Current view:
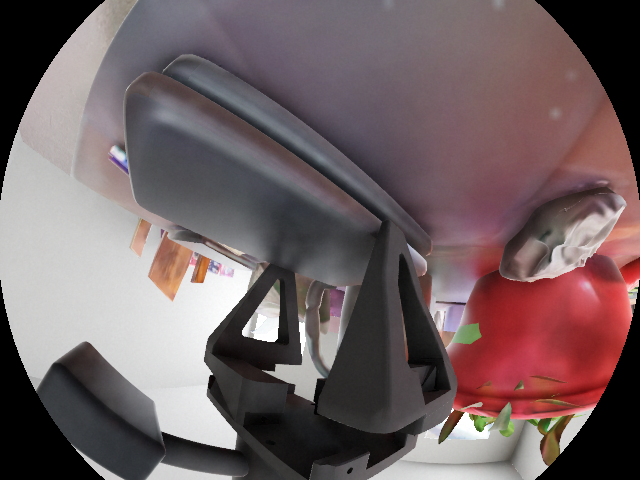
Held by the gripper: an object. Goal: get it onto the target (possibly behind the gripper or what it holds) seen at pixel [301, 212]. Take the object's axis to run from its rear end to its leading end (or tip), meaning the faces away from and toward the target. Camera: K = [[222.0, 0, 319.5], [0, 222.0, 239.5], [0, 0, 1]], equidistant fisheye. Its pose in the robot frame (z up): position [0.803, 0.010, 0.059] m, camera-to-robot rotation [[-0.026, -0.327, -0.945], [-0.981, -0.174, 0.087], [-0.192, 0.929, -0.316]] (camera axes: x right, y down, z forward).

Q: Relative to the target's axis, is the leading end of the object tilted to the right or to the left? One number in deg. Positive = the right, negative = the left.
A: -2

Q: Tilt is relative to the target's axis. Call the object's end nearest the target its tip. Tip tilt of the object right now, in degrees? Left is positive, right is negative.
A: +2°

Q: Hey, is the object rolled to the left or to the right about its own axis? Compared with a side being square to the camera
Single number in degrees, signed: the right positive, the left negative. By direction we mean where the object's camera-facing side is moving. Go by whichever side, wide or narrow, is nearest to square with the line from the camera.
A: 30

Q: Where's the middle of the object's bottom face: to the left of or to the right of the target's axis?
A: left

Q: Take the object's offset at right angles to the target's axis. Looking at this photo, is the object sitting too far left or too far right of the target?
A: It's sitting too far left.

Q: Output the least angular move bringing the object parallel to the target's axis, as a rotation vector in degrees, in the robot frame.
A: [-4, -6, 0]

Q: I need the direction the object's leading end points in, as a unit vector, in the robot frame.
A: [-0.11, 0.06, -0.99]

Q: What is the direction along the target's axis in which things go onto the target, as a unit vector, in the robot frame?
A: [0.00, 0.00, -1.00]

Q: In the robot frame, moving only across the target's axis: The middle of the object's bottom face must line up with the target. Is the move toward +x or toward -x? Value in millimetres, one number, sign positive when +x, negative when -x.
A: -1

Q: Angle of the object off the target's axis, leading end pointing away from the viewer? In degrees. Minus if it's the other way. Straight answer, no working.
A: 7

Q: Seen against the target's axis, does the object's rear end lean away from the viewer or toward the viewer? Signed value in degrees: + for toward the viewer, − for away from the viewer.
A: 7

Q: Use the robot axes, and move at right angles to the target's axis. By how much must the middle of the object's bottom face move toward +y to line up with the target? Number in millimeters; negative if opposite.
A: -7
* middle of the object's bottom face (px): x=285, y=223
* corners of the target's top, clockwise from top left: x=161, y=60, x=435, y=256, x=346, y=262, x=147, y=169
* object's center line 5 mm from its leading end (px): x=283, y=231
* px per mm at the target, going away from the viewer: 0.8
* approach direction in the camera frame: [0.19, -0.93, 0.32]
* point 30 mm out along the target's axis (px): x=288, y=269
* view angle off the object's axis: 63°
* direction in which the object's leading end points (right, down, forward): [0.13, -0.90, 0.42]
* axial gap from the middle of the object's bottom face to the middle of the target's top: 8 mm
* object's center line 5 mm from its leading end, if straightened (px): x=283, y=232
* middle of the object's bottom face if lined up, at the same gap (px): x=298, y=226
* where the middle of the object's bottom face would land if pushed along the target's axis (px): x=289, y=209
